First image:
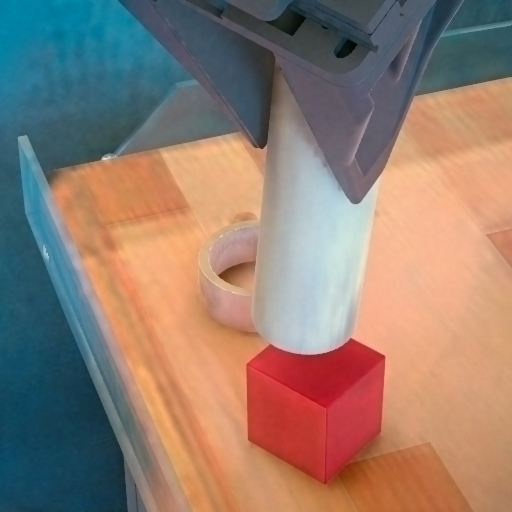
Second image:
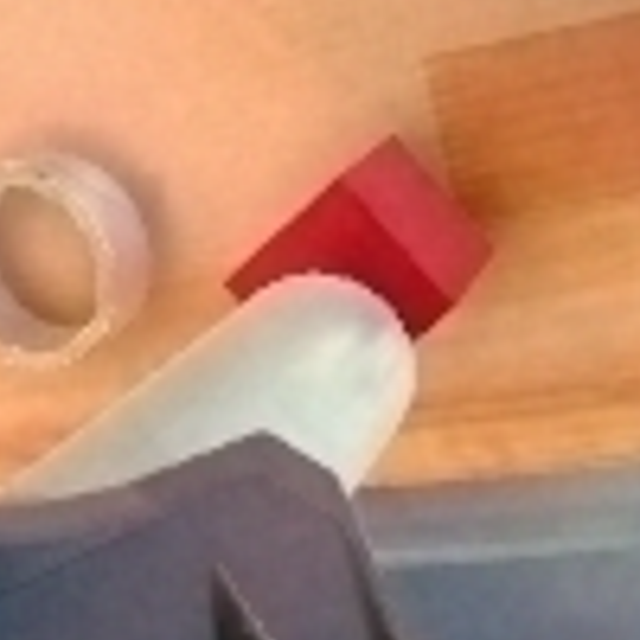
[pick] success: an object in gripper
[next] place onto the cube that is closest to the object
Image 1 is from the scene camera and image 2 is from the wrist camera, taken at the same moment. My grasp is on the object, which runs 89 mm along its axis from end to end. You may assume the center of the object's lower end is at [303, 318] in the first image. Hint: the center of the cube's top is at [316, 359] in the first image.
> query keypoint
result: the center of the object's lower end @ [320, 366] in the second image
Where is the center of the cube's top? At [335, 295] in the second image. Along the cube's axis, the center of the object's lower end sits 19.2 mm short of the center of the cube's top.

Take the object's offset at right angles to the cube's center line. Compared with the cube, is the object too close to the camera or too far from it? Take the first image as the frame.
Too close
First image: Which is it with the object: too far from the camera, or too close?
Too close to the camera, 4.9 mm.
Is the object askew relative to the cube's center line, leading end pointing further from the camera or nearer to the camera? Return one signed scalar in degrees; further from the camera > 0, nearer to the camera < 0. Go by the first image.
3
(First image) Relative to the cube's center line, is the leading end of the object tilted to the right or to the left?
left
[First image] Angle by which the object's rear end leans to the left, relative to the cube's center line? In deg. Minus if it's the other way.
-4
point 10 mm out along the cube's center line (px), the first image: [317, 332]
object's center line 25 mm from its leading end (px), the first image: [312, 249]
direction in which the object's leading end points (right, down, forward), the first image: [-0.07, 0.75, 0.66]
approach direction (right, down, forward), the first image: [0.00, 0.78, 0.62]
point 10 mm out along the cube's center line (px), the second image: [314, 315]
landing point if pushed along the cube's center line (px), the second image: [360, 324]
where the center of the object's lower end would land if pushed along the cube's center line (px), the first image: [302, 370]
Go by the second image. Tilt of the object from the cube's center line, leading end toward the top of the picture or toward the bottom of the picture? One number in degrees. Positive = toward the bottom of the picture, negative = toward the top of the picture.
4
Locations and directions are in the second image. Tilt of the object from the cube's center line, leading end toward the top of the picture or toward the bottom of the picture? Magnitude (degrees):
4° down
